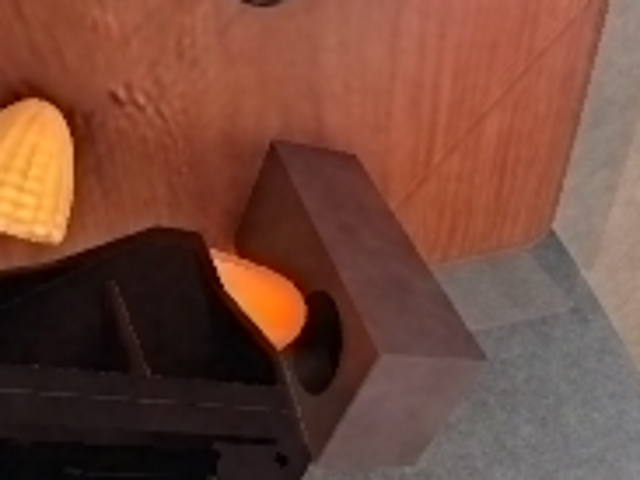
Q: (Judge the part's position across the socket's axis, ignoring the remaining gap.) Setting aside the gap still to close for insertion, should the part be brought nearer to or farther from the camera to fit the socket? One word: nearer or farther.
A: nearer

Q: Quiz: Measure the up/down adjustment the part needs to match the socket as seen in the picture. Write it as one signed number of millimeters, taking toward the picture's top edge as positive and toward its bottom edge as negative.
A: -7.6 mm

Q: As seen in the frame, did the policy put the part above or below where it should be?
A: Above
